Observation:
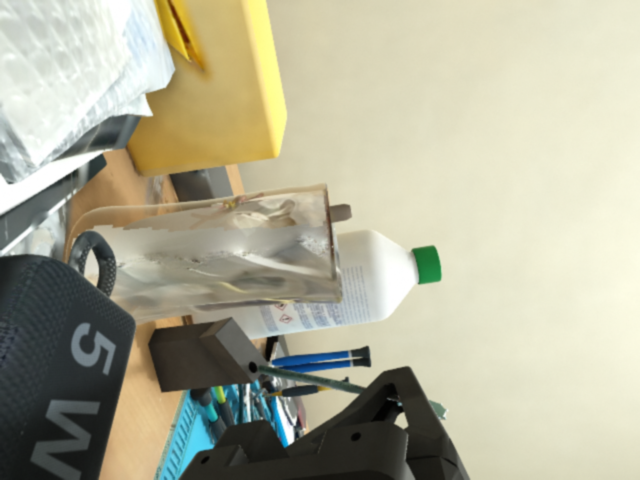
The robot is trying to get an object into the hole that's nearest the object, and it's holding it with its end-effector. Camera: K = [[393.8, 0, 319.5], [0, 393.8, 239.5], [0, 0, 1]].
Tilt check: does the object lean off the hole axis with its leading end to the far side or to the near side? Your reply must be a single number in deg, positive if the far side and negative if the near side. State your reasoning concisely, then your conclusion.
Leading end at (259, 368)
50 mm back along its center line: (302, 379)
If it were straight, that would be at (305, 364)
The difference has a component of 3.4 px to the near side
At about 1.33 px/mm, that's 3.4 / 1.33 = 2.6 mm
Its back end leans asin(2.6 / 50) = 3° that way, so its leading end points to the far side
So: 3

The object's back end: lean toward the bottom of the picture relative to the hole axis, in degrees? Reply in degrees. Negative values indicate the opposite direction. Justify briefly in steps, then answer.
Leading end at (259, 368)
50 mm back along its center line: (302, 379)
If it were straight, that would be at (305, 364)
The difference has a component of 14.0 px toward the bottom of the picture
At about 1.79 px/mm, that's 14.0 / 1.79 = 7.8 mm
Its back end leans asin(7.8 / 50) = 9° that way, so its leading end points toward the top of the picture
So: 9

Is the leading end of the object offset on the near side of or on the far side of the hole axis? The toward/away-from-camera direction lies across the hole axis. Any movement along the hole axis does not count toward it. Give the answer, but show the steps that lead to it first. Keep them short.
Leading end at (259, 368), hole at (252, 367)
Gap along the axis ≈ 1.6 mm
Pushed straight in, it lands at (258, 368)
Its miss has a component of 5.4 px to the far side
Scale that way ≈ 1.26 px/mm
Offset = 5.4 / 1.26 = 4.3 mm
So: far side

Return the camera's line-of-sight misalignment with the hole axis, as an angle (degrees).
31°

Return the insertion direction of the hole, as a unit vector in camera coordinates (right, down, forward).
[-0.65, 0.28, 0.71]
